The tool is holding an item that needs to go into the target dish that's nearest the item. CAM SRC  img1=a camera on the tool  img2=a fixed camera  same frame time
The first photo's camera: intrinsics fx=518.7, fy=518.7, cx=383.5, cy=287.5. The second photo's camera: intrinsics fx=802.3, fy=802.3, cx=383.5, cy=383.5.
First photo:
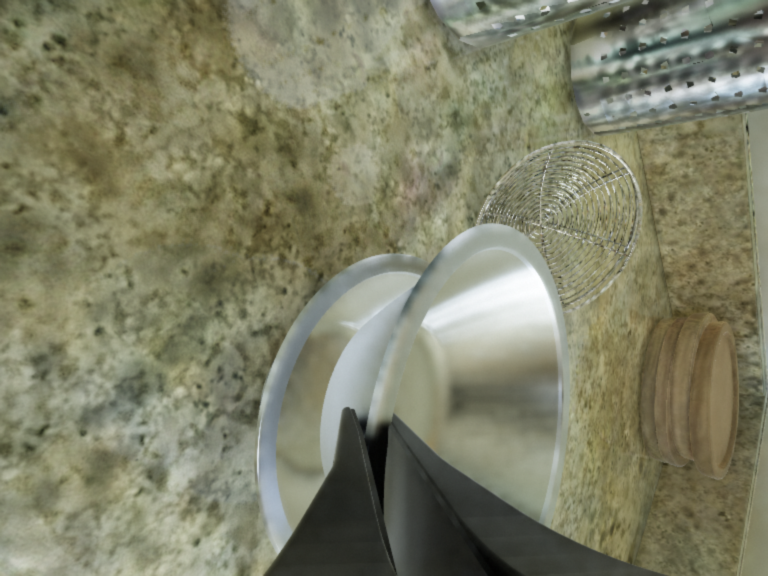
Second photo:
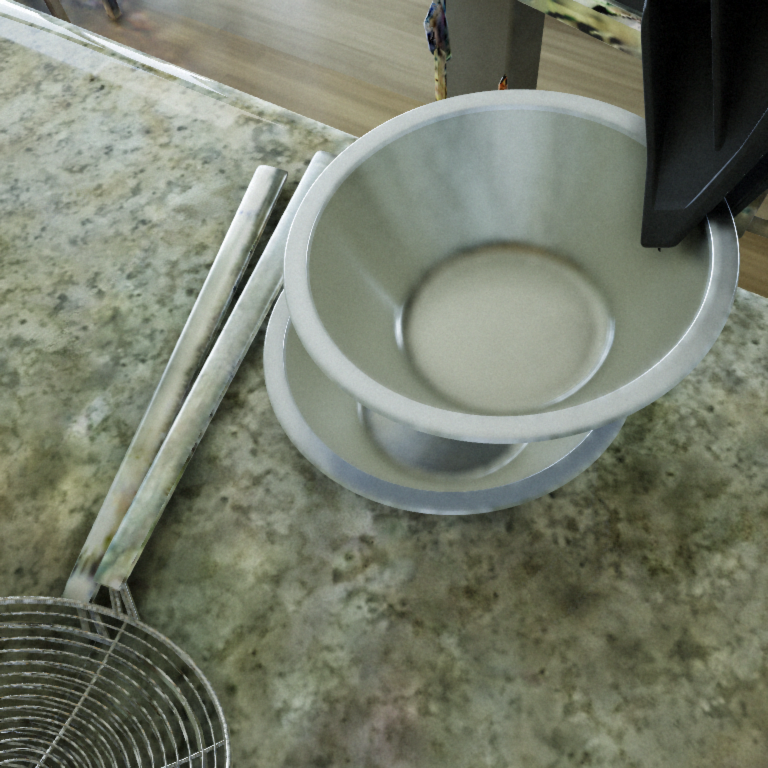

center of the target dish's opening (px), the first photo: [398, 418]

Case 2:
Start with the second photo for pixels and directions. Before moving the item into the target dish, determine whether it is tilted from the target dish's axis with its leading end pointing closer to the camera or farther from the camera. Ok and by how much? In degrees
farther, 2°
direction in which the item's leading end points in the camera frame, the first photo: [-0.79, -0.03, 0.61]
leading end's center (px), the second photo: [503, 327]
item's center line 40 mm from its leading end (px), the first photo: [477, 431]
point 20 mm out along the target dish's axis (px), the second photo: [448, 305]
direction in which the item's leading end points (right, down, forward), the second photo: [0.13, 0.51, 0.85]
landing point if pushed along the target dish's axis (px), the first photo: [369, 406]
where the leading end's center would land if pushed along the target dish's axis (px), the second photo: [501, 341]

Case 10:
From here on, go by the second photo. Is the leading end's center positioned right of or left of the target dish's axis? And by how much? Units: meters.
right, 0.0199 m

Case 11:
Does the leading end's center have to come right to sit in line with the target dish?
no
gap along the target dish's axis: 0.0086 m

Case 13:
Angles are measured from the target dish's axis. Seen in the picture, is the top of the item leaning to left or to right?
left

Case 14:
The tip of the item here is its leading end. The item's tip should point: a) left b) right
a
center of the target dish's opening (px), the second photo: [448, 338]
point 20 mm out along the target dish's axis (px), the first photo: [436, 428]
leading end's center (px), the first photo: [385, 410]
